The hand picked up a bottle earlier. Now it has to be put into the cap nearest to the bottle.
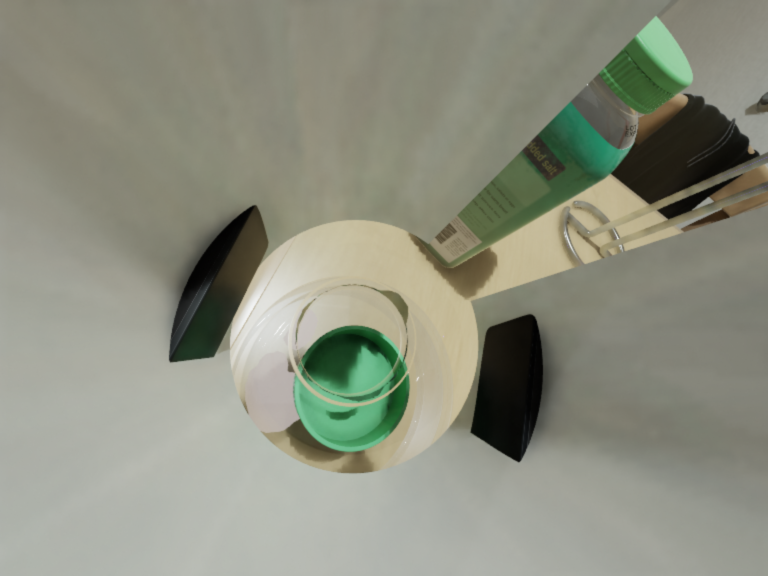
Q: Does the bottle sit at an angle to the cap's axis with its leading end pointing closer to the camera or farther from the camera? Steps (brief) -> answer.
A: If it were straight, the bottle would be seen about 18° from end-on
It's seen about 5° from end-on
Its rear end leans 18 - 5 = 13° closer to the camera, so its leading end points farther from the camera
Answer: Farther

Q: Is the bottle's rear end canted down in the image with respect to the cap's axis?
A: Yes

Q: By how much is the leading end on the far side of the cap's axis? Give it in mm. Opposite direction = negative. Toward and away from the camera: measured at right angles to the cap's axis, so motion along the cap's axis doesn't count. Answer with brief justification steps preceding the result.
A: Leading end at [351, 339], cap at [356, 384]
Gap along the axis ≈ 7.5 mm
Pushed straight in, it lands at [346, 341]
Its miss has a component of 1.8 px closer to the camera
Scale that way ≈ 1.91 px/mm
Offset = 1.8 / 1.91 = 0.9 mm
Answer: -0.9

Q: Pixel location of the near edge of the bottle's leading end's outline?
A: [298, 349]

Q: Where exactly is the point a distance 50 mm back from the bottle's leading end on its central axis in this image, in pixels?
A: [364, 335]

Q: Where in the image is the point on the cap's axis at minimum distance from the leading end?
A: [361, 384]
